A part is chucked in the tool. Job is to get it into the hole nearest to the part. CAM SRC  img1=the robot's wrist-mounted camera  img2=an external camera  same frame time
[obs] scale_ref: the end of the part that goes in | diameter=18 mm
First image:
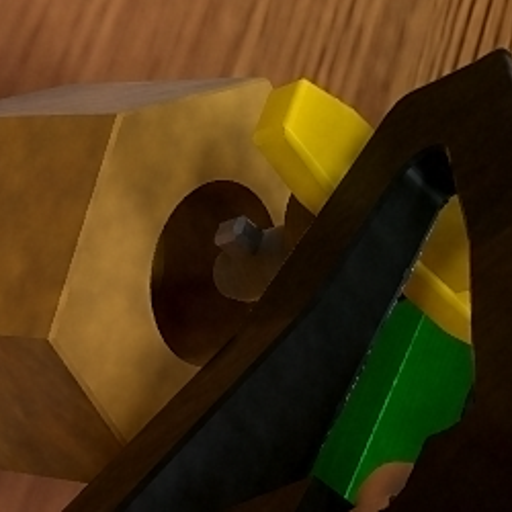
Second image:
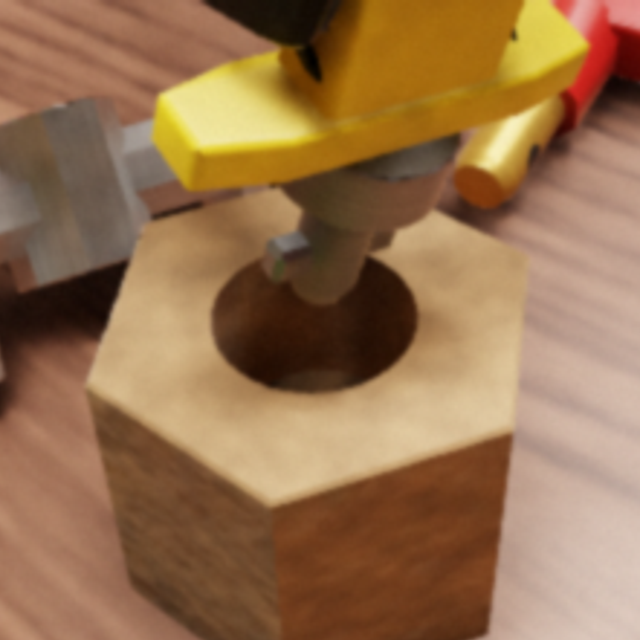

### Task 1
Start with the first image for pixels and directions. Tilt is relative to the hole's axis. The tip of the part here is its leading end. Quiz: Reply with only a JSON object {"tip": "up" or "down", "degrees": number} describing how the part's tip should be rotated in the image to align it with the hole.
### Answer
{"tip": "up", "degrees": 14}
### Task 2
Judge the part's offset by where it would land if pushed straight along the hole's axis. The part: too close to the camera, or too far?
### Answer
Too close
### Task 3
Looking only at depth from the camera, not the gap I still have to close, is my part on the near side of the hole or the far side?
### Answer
It's on the near side.
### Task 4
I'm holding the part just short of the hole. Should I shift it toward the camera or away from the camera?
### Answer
I should shift it away from the camera.
